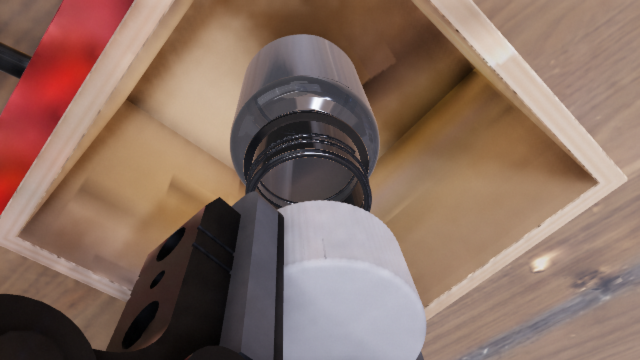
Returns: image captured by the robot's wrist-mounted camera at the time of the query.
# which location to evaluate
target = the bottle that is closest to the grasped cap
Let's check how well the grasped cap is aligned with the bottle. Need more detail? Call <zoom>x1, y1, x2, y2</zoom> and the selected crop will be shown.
<zoom>140, 10, 490, 360</zoom>
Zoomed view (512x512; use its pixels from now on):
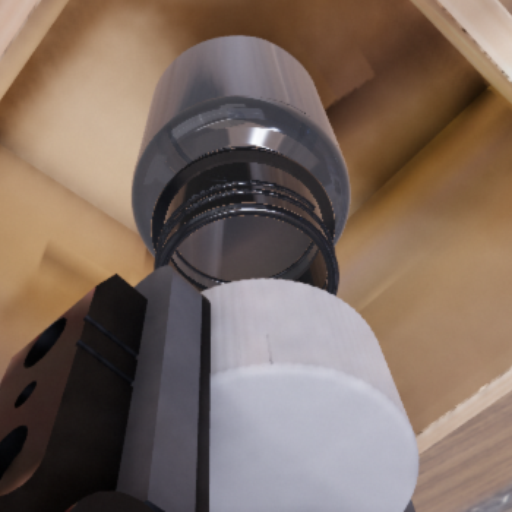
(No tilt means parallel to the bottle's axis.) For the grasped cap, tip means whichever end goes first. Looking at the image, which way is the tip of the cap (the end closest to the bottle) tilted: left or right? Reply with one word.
left
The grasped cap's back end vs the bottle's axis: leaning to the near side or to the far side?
near side
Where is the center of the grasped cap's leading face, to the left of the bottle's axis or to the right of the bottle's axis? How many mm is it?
right, 0.7 mm
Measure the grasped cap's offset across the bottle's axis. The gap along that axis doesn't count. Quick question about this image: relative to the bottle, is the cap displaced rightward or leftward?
It's displaced rightward.
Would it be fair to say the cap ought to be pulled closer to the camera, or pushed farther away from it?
pulled
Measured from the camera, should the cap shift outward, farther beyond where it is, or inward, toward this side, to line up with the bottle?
Inward
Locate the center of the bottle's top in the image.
[247, 288]
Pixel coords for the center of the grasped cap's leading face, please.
[258, 386]
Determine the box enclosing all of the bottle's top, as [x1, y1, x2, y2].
[153, 207, 340, 357]
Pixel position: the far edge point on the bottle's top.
[252, 357]
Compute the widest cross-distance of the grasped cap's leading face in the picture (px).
254 px
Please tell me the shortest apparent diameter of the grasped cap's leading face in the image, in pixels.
197 px
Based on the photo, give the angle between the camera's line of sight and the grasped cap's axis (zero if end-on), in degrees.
40.7°
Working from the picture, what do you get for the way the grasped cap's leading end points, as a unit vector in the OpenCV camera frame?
[-0.09, -0.47, 0.88]
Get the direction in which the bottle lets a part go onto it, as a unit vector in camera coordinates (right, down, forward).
[-0.06, -0.55, 0.83]
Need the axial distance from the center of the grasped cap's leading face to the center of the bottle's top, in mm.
22.9 mm
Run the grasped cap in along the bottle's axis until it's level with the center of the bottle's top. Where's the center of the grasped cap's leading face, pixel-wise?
[251, 290]
